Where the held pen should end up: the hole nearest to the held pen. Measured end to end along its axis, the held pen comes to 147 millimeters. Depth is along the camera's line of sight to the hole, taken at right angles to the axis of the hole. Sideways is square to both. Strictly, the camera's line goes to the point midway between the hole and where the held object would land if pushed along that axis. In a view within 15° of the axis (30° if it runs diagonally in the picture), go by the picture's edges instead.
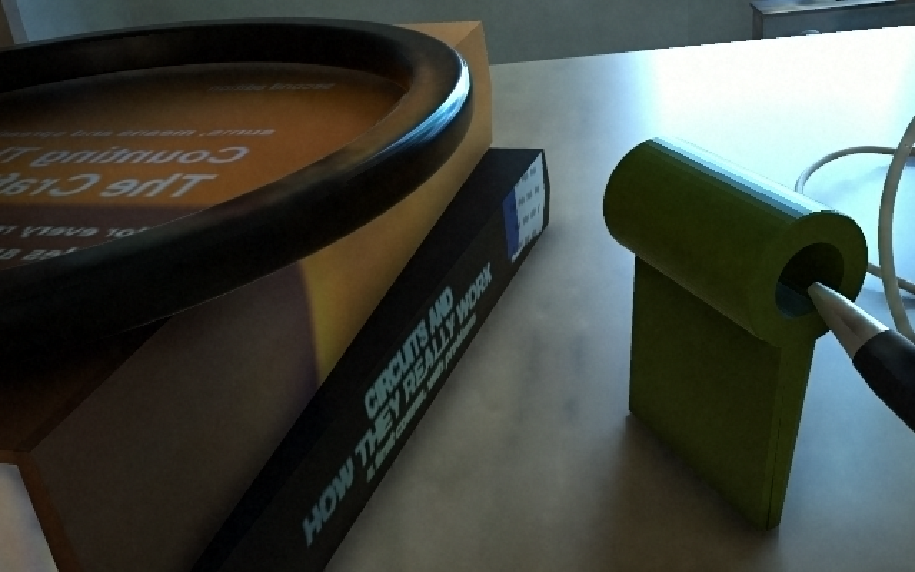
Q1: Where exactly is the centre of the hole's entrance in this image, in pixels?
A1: [810, 282]

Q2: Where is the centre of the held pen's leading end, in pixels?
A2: [813, 287]

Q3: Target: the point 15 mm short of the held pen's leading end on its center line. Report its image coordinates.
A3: [869, 344]

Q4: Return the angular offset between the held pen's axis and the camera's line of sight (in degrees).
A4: 64

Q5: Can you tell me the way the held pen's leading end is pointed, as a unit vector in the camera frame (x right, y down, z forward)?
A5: [-0.42, -0.66, 0.62]

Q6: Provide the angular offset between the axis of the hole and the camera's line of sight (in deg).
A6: 49

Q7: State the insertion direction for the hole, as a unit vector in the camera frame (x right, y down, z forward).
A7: [-0.38, -0.39, 0.84]

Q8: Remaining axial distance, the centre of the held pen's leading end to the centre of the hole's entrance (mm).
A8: 1.7 mm

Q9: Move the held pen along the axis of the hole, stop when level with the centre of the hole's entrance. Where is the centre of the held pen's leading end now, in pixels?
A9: [807, 283]

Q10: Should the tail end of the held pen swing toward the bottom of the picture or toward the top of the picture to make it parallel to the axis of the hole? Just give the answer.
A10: up

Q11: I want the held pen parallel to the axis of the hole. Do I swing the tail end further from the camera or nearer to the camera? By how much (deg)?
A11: 14° nearer

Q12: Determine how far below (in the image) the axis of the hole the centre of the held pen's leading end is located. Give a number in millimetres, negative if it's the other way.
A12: 0.5

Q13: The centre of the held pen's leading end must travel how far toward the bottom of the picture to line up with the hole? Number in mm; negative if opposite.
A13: -0.5

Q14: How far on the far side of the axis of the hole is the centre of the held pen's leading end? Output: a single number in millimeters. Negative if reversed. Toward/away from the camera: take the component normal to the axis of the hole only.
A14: -0.5
